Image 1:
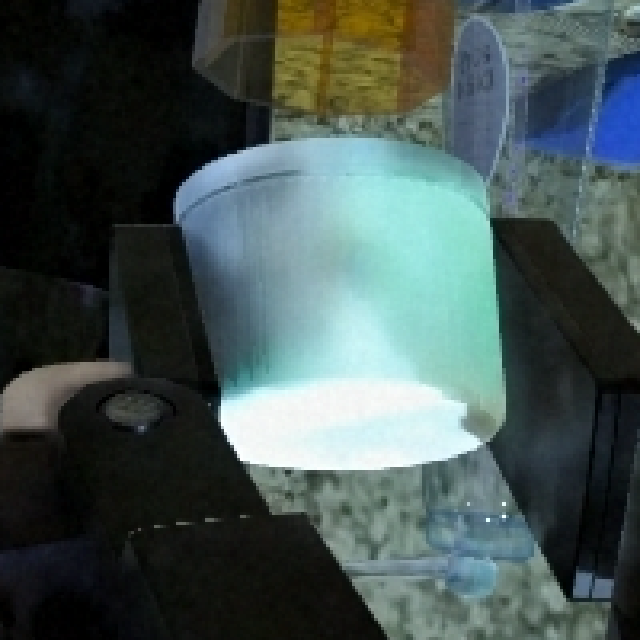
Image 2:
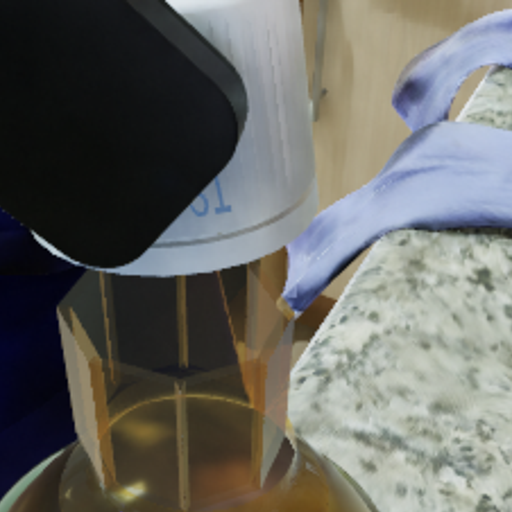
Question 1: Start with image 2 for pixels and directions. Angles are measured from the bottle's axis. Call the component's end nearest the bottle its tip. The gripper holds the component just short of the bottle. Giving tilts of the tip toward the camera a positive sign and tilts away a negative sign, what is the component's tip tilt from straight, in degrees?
+8°

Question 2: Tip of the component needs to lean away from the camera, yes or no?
Yes

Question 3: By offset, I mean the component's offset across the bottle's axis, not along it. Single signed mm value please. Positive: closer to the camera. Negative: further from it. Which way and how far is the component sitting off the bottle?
-2

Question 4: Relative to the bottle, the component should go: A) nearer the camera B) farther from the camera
A

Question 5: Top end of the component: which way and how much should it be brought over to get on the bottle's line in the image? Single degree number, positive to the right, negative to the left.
8°

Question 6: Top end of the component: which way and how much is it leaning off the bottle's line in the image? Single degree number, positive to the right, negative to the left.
-8°
